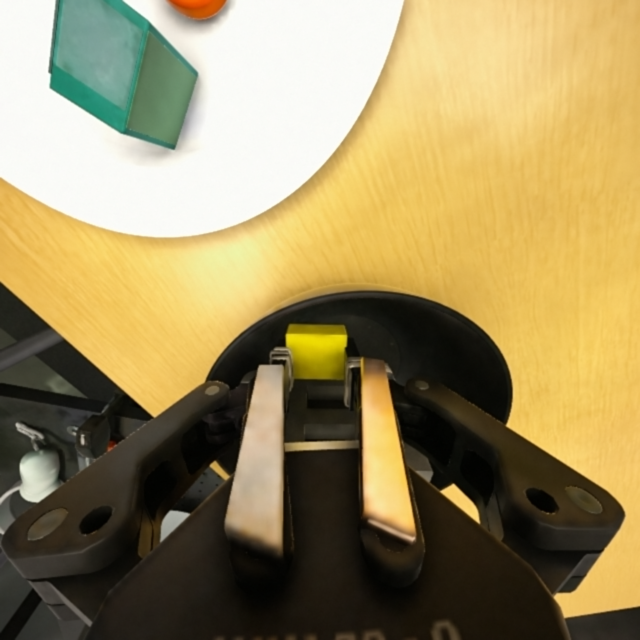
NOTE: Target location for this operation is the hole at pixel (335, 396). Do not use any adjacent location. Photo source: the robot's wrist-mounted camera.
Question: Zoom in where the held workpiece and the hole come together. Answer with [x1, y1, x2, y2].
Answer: [250, 310, 420, 480]
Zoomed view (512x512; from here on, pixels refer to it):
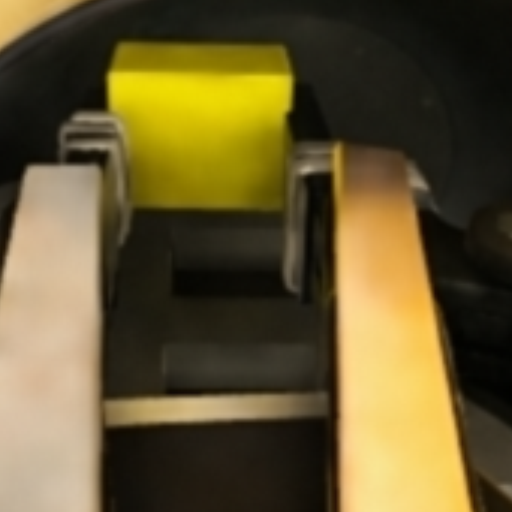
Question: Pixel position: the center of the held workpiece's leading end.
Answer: (200, 187)
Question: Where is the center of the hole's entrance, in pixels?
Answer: (257, 261)
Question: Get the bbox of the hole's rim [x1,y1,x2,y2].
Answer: [167, 227, 353, 299]
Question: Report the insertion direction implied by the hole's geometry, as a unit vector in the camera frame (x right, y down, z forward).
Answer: [-0.02, 0.89, 0.45]
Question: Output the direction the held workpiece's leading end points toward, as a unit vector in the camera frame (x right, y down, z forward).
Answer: [-0.02, 0.94, 0.35]
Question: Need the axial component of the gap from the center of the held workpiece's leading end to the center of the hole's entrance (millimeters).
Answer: 23 mm
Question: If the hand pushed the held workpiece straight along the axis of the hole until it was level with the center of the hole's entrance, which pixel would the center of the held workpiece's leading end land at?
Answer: (198, 272)
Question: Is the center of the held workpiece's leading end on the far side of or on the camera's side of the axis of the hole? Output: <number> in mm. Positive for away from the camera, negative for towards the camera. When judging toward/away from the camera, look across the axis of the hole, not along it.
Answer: -4
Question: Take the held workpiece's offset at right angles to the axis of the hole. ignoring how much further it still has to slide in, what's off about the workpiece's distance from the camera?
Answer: it's too close
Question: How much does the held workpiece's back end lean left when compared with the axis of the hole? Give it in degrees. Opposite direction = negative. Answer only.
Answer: 0
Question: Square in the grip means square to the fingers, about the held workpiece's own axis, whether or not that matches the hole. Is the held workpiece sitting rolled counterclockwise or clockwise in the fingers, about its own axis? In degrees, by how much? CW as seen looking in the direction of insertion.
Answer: clockwise, 2 degrees
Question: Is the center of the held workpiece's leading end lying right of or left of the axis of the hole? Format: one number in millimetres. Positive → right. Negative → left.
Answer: -12
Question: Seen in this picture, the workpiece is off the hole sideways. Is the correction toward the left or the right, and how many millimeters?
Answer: Toward the right, 12 mm
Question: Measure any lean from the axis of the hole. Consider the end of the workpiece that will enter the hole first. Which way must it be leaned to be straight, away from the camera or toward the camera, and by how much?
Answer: Away from the camera, 6°
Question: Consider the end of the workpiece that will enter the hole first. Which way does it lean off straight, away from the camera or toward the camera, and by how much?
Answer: Toward the camera, 6°
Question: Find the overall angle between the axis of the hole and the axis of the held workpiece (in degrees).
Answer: 6 degrees
